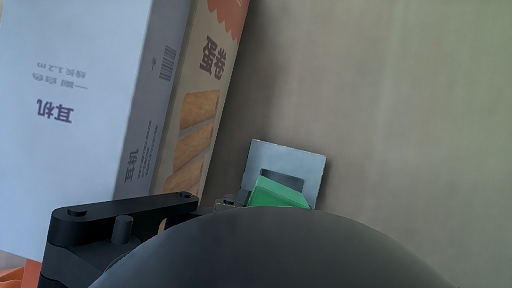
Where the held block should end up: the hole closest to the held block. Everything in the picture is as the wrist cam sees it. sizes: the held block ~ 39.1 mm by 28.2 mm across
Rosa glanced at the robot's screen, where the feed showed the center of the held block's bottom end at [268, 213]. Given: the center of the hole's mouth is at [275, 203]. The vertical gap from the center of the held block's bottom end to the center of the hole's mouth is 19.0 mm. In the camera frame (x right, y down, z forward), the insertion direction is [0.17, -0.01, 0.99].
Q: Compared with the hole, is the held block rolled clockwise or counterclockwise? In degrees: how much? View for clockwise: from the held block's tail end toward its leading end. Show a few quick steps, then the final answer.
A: Across its leading end, its midline runs from [246, 204] to [289, 223]
Matched to the hole, that would run from [245, 208] to [291, 219]
So it's rolled about 10° clockwise
Answer: Clockwise, 10°

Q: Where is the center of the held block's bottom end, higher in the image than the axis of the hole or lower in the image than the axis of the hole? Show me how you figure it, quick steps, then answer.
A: Leading end at [268, 213], hole at [275, 203]
Gap along the axis ≈ 19.0 mm
Pushed straight in, it lands at [271, 206]
Its miss has a component of 3.7 px toward the bottom of the picture
Scale that way ≈ 1.52 px/mm
Offset = 3.7 / 1.52 = 2.4 mm
Answer: Lower

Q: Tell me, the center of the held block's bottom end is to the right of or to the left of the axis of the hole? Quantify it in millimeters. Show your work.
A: Leading end at [268, 213], hole at [275, 203]
Gap along the axis ≈ 19.0 mm
Pushed straight in, it lands at [271, 206]
Its miss has a component of 3.7 px left
Scale that way ≈ 1.52 px/mm
Offset = 3.7 / 1.52 = 2.4 mm
Answer: Left, 2.4 mm
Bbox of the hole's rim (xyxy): [247, 168, 304, 238]
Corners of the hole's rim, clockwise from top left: [261, 168], [304, 179], [290, 238], [247, 226]
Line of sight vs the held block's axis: 14°
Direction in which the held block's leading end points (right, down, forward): [0.04, -0.03, 1.00]
